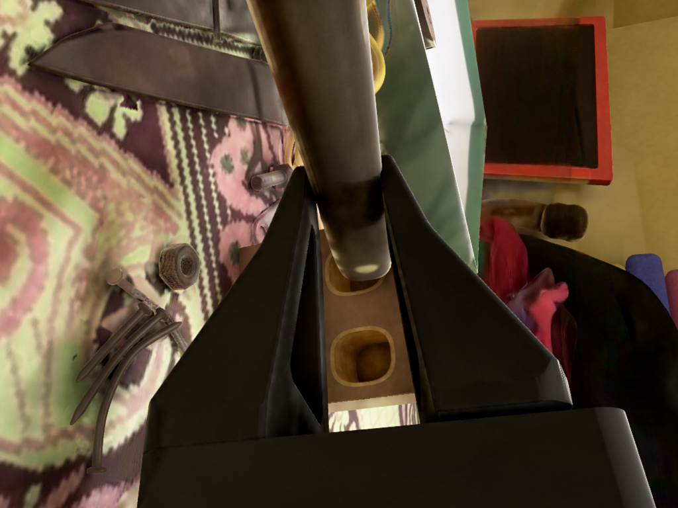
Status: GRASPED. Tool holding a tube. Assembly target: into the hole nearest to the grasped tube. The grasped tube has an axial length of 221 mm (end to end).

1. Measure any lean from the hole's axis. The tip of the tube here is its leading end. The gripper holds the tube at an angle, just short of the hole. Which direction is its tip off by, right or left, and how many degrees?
Left, 15 degrees
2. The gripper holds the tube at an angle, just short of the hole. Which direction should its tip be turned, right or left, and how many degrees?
Right, 15 degrees
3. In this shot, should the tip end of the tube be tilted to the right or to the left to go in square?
It should be tilted to the right.
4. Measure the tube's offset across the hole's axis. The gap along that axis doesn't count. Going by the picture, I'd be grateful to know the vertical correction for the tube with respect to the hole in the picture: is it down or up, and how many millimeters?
Down, 1.2 mm
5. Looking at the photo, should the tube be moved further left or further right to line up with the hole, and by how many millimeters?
Further left, 4.9 mm
